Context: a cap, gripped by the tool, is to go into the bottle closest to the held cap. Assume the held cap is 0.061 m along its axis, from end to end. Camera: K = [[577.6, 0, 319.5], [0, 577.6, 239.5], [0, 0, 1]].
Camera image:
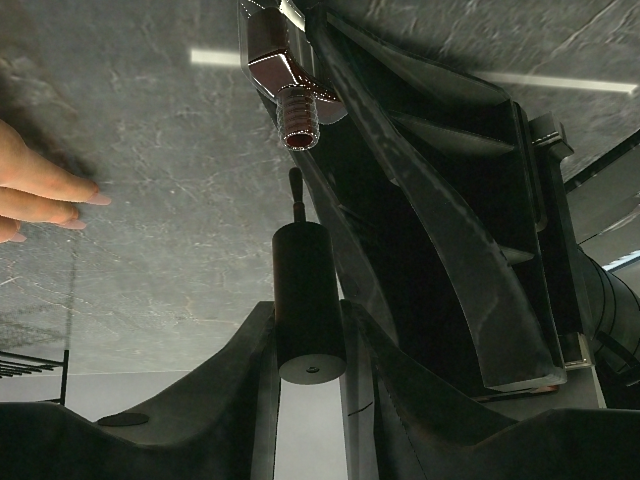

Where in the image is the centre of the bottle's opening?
[299, 140]

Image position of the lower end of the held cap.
[295, 170]

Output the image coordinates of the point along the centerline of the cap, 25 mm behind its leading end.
[301, 240]

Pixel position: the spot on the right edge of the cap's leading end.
[302, 170]

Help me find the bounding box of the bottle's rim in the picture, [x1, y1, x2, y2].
[286, 134, 312, 147]

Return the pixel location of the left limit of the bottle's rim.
[286, 141]

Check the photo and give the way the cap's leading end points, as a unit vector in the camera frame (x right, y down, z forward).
[-0.09, -0.78, 0.62]

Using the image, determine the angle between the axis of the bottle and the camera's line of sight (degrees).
59

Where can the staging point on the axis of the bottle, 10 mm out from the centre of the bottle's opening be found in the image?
[301, 172]

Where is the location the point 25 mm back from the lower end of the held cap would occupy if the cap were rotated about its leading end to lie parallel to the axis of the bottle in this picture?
[300, 254]

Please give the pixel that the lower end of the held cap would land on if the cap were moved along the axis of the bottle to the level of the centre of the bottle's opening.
[293, 141]

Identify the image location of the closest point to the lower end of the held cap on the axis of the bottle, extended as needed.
[301, 169]

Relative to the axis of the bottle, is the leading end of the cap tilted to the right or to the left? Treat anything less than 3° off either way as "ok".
ok

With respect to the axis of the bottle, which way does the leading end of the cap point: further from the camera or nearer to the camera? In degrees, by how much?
18° further

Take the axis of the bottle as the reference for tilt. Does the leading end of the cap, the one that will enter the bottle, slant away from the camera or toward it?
away

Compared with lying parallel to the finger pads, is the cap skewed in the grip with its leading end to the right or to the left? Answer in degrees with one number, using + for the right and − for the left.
-4
